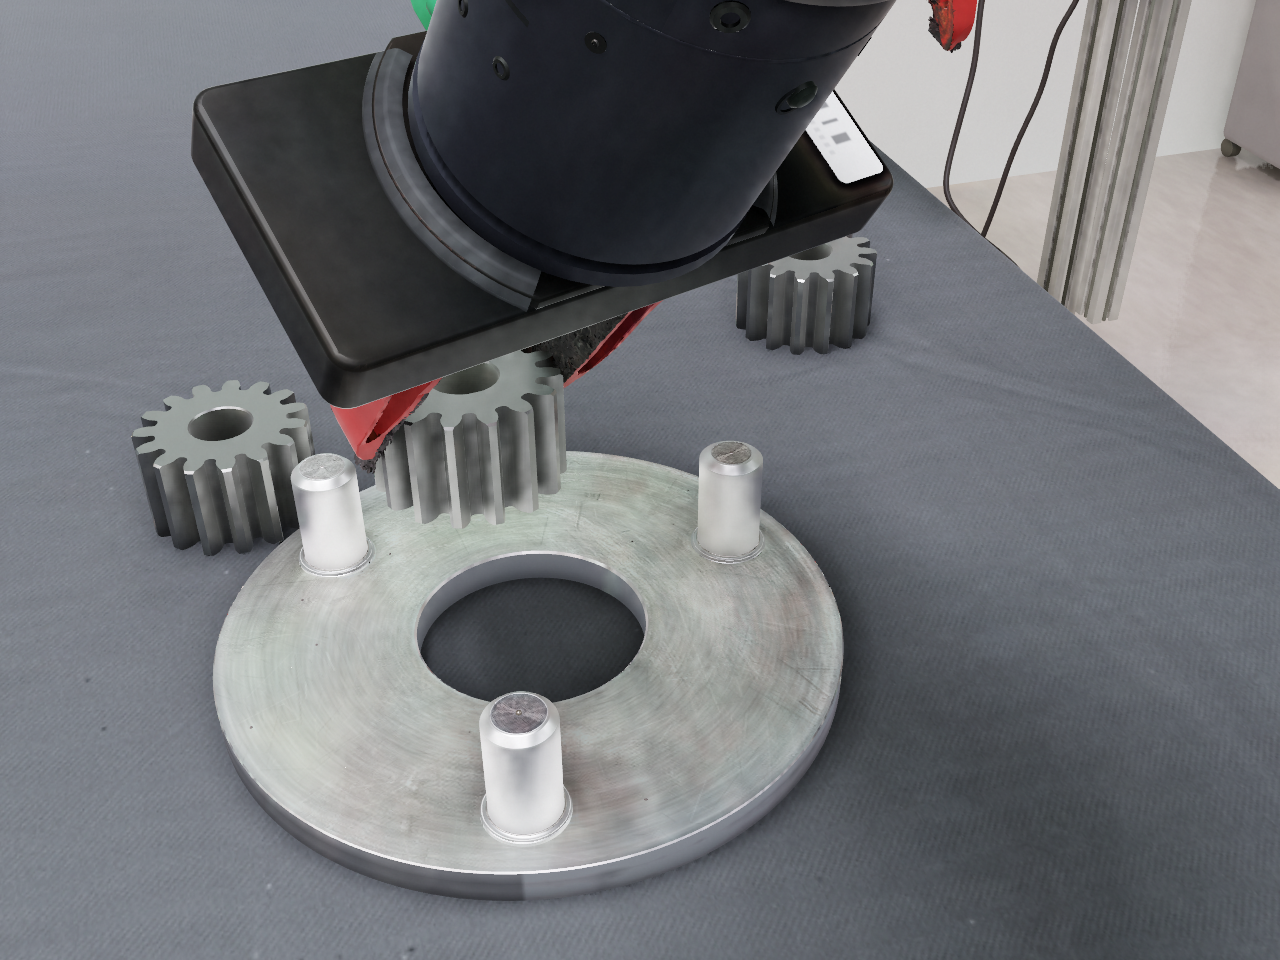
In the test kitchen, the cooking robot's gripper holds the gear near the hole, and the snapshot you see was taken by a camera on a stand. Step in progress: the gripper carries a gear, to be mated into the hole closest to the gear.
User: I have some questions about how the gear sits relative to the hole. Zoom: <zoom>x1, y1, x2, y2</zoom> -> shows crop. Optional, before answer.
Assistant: <zoom>300, 360, 860, 920</zoom>
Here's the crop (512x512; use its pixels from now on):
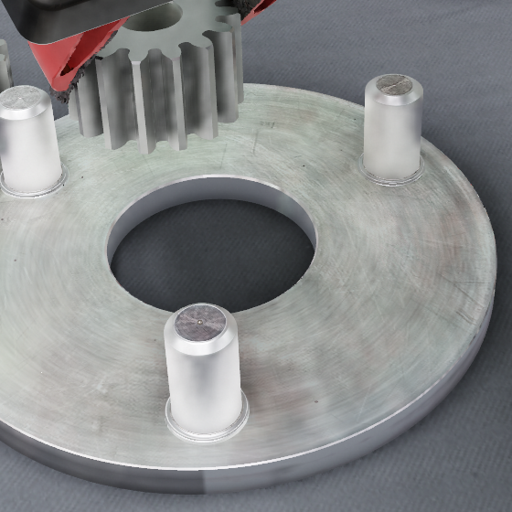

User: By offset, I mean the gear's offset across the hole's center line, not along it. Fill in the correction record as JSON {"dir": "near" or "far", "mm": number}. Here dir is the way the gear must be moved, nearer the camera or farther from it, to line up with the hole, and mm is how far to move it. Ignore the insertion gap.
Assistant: {"dir": "near", "mm": 22.4}

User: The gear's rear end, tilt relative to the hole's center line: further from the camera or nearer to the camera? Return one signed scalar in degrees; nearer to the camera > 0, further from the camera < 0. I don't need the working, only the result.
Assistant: -1

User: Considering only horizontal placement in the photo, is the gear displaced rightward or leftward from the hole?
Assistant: It's displaced leftward.

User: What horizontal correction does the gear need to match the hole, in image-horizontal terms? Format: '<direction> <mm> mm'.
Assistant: right 10.6 mm
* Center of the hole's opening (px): (211, 240)
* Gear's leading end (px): (157, 103)
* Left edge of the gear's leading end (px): (69, 110)
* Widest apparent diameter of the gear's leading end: 174 px
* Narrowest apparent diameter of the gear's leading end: 96 px
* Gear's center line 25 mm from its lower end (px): (149, 15)
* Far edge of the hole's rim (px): (205, 175)
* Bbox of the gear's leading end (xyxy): [69, 58, 243, 155]
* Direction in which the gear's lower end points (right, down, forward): [0.00, 0.83, 0.56]
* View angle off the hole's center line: 49°
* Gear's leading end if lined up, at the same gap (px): (206, 155)
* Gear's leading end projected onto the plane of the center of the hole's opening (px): (164, 186)
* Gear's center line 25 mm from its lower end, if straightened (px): (148, 15)
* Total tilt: 1°
